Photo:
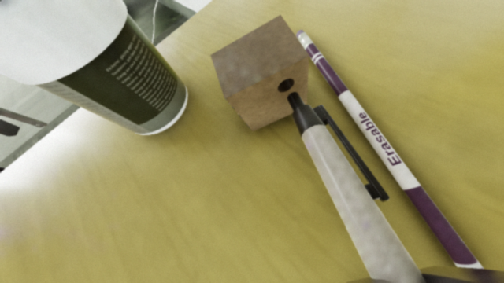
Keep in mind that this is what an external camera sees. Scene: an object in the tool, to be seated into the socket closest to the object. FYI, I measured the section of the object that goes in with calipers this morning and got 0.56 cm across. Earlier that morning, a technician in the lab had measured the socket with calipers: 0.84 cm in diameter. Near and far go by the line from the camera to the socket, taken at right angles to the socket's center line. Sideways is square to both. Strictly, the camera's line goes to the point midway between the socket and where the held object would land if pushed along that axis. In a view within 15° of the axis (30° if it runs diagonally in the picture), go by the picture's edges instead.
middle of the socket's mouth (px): [285, 85]
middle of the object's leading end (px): [292, 96]
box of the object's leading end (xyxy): [286, 91, 298, 101]
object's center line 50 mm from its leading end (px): [352, 202]
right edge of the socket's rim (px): [293, 80]
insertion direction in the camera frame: [-0.31, -0.86, 0.39]
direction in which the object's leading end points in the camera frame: [-0.18, -0.77, 0.61]
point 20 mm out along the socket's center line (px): [304, 119]
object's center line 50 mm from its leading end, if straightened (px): [351, 203]
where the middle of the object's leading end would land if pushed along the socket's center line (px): [287, 87]

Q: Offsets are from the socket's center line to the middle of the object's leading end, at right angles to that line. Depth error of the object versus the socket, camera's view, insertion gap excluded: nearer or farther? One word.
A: farther

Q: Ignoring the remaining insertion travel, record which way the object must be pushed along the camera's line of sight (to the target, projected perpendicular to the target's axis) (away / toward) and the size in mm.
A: Toward, 2 mm

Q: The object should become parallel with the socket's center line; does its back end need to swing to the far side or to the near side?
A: far side

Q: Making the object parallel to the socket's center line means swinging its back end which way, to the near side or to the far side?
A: far side
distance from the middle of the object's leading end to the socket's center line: 2 mm
